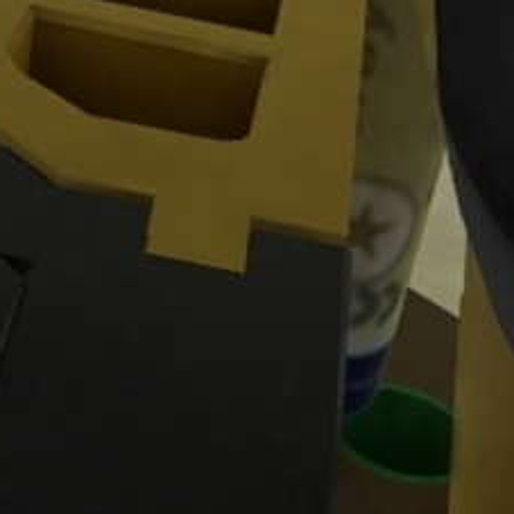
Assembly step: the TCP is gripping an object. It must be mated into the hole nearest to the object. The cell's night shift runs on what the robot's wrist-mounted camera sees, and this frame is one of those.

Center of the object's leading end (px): [312, 384]
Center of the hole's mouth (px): [400, 430]
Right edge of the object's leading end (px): [372, 403]
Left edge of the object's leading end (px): [252, 365]
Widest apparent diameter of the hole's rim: 144 px
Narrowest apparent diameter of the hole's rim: 77 px
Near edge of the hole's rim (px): [392, 470]
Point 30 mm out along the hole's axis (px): [487, 105]
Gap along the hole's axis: 4 mm
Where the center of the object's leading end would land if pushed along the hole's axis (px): [302, 425]
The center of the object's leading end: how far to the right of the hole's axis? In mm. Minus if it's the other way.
-8
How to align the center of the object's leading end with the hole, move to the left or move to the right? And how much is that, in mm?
8 mm right
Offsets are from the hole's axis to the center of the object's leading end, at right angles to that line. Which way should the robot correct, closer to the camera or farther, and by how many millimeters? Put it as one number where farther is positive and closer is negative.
+3 mm
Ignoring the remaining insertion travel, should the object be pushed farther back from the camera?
Yes.
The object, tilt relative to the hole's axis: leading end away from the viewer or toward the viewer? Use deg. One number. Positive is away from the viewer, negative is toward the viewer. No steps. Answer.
+8
